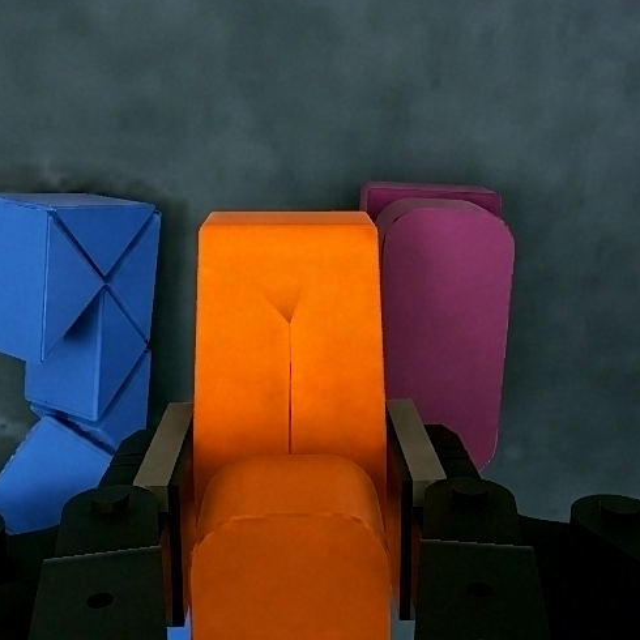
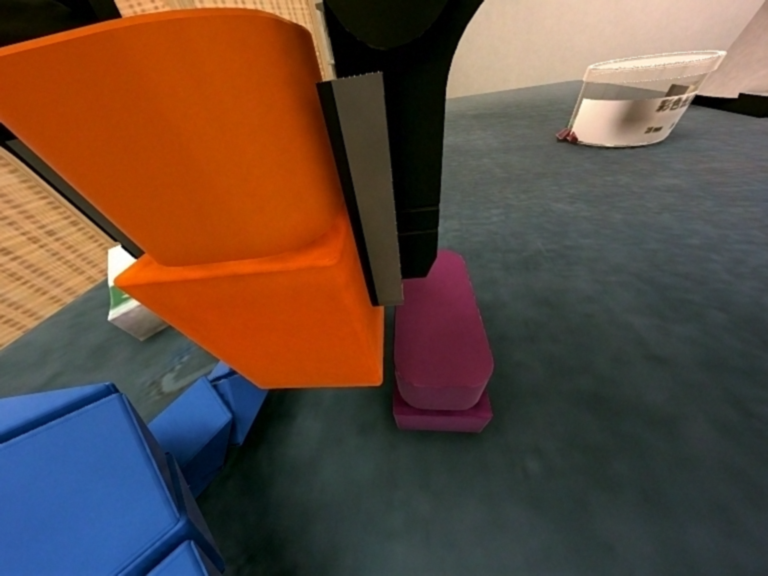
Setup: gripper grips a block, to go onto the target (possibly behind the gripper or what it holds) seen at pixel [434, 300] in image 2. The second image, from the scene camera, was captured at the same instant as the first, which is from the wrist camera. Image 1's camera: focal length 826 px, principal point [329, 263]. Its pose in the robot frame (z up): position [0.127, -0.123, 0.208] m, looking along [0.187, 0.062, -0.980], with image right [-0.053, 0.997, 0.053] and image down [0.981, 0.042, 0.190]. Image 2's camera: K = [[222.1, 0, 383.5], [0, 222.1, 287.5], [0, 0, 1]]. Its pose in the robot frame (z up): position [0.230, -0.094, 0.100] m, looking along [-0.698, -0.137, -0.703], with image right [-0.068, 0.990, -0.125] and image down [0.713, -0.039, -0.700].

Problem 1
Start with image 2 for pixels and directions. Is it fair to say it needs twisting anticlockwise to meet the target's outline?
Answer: No
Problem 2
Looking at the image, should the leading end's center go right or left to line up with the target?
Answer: right
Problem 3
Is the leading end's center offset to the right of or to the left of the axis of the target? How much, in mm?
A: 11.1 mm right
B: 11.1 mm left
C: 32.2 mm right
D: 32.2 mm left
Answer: D
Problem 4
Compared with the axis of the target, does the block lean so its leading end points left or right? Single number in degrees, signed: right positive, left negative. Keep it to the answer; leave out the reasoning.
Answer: 0.8
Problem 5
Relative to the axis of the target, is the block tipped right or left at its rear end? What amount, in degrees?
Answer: left, 0.8°
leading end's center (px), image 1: [290, 367]
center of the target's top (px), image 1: [441, 348]
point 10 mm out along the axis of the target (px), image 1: [450, 362]
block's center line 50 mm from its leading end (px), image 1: [288, 478]
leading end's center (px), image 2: [339, 292]
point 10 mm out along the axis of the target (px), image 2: [435, 280]
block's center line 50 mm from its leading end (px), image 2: [262, 103]
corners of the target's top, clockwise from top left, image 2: [396, 252], [461, 248], [504, 389], [389, 387]
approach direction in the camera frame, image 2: [0.12, 0.70, 0.70]
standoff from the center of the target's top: 8.9 mm
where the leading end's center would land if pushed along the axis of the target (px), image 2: [345, 308]
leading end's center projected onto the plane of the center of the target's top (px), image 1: [290, 354]
